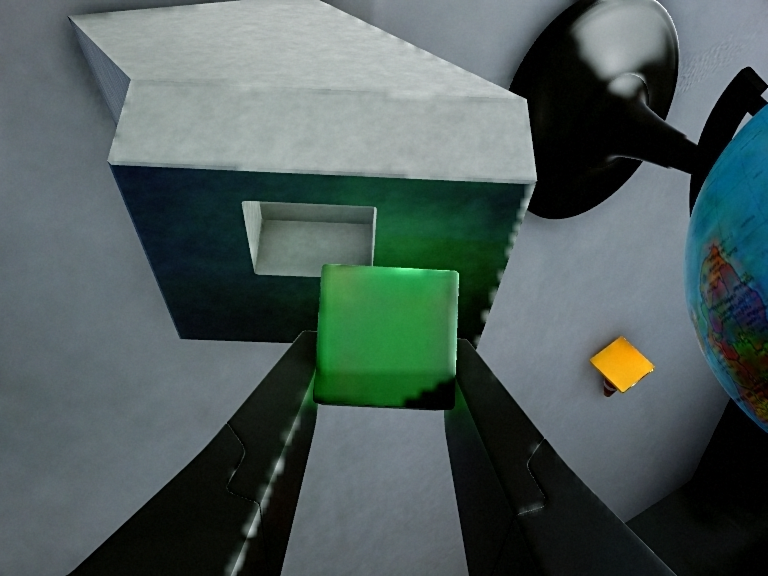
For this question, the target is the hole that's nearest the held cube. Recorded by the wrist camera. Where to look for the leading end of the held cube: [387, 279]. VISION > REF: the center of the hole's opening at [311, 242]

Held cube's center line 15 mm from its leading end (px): [384, 349]
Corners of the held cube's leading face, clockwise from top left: [321, 262], [459, 270], [443, 293], [327, 287]
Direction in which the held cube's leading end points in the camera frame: [0.05, -0.98, 0.18]
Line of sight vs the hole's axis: 55°
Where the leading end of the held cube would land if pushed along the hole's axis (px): [388, 244]
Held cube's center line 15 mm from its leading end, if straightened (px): [386, 341]
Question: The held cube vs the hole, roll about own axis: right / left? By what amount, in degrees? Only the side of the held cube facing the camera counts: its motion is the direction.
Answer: 0°
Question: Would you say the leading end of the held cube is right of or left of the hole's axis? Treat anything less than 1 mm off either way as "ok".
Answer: Right
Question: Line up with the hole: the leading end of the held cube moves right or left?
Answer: Left
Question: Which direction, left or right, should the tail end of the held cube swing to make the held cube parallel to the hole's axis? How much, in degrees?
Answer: Right, 1°
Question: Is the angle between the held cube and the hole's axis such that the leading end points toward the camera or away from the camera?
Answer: Toward
